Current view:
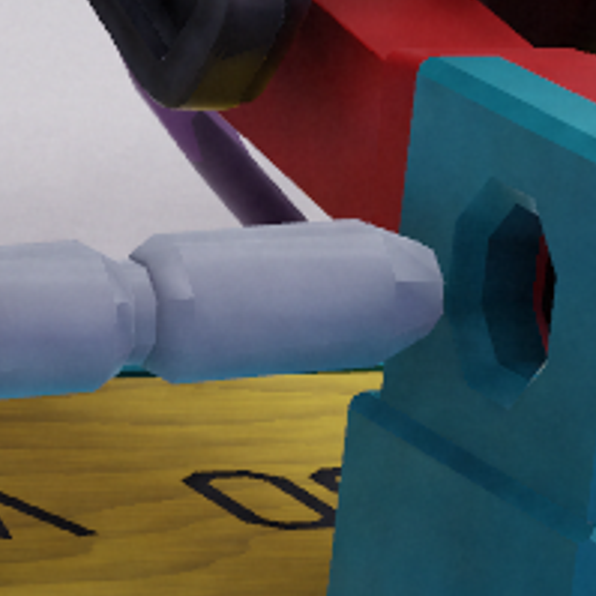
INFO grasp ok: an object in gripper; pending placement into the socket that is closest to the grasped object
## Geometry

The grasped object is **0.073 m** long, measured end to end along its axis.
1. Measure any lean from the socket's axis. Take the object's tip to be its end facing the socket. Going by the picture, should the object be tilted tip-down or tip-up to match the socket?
tip-down

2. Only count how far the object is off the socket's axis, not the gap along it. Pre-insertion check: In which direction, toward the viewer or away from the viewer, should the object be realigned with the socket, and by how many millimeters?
Toward the viewer, 3 mm

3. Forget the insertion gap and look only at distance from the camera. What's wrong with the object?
Too far from the camera.
